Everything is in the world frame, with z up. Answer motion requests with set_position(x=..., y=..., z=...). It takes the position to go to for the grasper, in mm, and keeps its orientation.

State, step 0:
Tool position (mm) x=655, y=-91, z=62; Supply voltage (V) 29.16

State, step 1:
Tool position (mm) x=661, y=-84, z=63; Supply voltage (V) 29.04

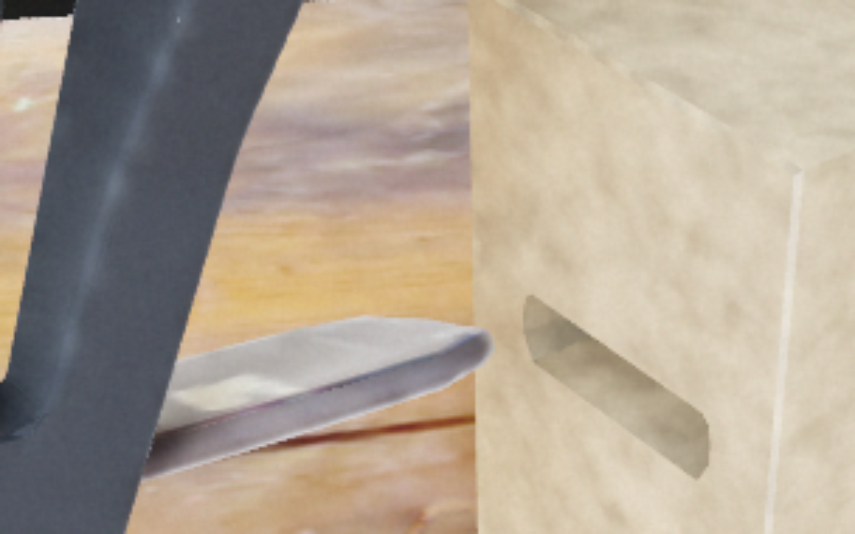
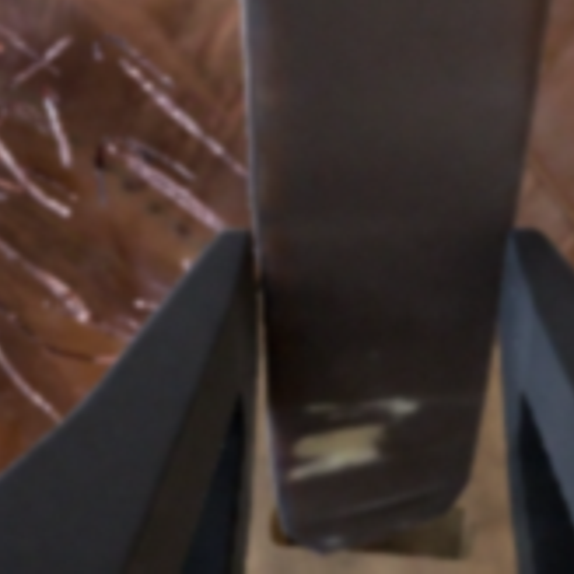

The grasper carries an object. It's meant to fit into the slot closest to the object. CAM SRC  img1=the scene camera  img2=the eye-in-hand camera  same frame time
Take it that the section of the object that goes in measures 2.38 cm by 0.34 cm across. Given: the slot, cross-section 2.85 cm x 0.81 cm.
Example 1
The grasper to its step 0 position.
set_position(x=655, y=-91, z=62)
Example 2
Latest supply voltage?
29.04 V
